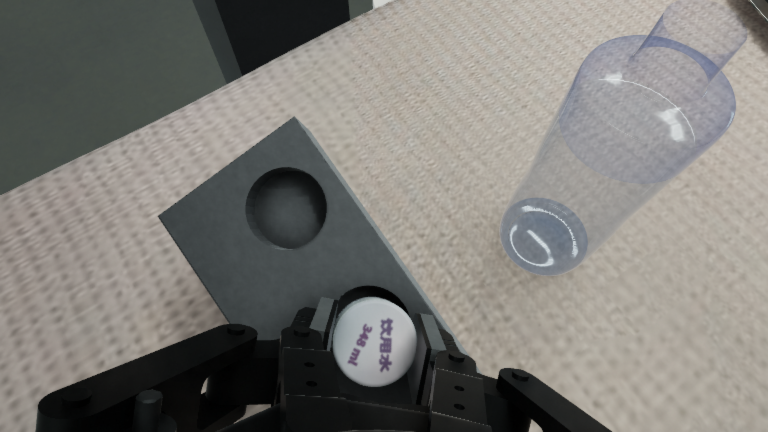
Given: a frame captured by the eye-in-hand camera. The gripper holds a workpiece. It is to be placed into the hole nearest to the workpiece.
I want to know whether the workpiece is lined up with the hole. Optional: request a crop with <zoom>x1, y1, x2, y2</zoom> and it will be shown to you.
<zoom>290, 230, 440, 380</zoom>
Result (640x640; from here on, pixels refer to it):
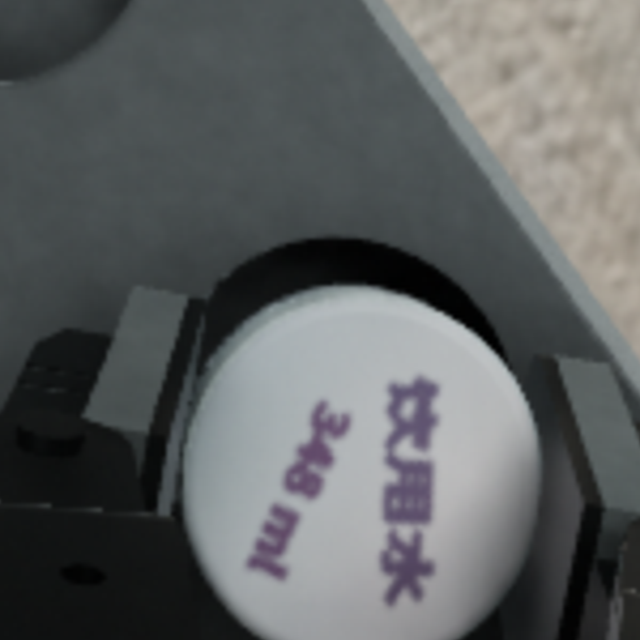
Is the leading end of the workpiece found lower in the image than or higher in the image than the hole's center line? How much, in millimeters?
2.1 mm lower
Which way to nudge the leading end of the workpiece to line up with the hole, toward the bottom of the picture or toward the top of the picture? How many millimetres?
2.1 mm up
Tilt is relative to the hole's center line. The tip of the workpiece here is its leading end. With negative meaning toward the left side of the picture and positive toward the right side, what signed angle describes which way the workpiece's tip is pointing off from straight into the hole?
-8°
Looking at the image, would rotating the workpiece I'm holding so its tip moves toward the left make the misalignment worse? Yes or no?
Yes
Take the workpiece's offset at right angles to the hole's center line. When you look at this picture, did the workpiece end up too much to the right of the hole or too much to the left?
right
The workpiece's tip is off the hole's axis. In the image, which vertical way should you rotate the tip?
Up
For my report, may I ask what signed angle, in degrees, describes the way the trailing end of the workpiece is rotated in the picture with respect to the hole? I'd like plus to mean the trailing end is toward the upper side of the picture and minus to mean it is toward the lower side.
+8°
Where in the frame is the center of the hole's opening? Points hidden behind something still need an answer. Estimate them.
(337, 420)
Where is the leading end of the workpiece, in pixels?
(348, 457)
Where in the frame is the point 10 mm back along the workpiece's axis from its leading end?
(353, 465)
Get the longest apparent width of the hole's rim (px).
368
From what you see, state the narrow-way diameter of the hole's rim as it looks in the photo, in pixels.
358
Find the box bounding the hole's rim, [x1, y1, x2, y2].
[157, 237, 518, 603]
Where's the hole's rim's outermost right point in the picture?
(519, 422)
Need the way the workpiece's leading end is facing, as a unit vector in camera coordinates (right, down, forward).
[-0.07, 0.18, 0.98]
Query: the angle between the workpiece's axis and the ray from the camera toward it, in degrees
5
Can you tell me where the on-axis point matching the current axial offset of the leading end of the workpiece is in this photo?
(329, 434)
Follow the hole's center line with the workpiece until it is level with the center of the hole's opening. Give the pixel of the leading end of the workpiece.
(355, 442)
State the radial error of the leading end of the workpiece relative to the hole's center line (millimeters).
2.7
